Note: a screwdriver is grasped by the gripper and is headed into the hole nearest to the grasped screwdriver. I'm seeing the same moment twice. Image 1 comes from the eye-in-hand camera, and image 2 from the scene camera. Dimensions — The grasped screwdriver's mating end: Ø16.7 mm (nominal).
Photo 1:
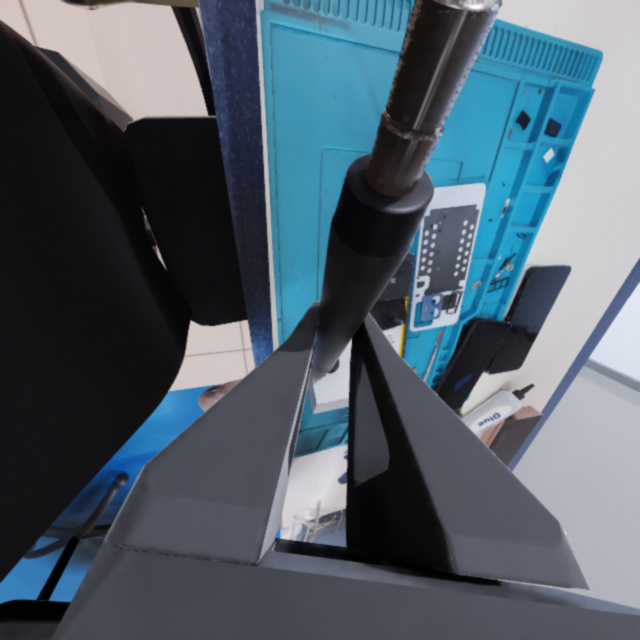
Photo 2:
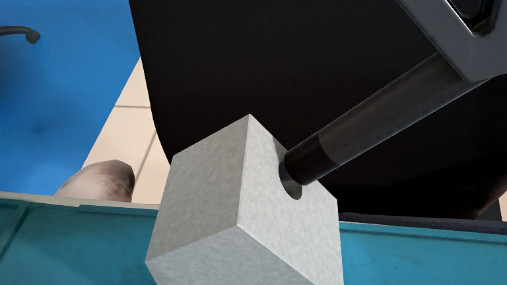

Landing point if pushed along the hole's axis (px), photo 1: [322, 363]
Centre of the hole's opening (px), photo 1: [328, 362]
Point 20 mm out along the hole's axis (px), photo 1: [331, 352]
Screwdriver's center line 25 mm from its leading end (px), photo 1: [326, 354]
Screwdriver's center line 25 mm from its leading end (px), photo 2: [343, 139]
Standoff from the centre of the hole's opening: 2.8 mm
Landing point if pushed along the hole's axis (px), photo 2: [290, 171]
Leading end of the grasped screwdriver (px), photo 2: [295, 169]
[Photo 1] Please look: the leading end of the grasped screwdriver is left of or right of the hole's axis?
Left
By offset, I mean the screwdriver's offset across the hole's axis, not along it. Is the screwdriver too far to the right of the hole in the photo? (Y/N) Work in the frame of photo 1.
N
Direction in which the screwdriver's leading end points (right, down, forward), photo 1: [-0.06, 0.38, 0.92]
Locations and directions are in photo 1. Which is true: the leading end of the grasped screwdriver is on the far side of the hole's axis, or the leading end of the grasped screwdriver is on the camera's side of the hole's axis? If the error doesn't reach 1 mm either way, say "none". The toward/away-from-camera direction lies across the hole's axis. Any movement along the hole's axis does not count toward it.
Camera's side
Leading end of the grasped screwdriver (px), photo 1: [323, 362]
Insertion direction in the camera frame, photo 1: [-0.08, 0.50, 0.86]
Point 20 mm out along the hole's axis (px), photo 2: [331, 162]
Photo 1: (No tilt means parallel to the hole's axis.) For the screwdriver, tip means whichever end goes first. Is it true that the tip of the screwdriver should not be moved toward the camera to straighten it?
No
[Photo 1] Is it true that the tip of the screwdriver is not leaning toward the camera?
Yes
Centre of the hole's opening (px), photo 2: [290, 180]
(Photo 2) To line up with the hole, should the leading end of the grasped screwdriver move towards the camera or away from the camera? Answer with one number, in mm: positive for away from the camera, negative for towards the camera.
-3.1
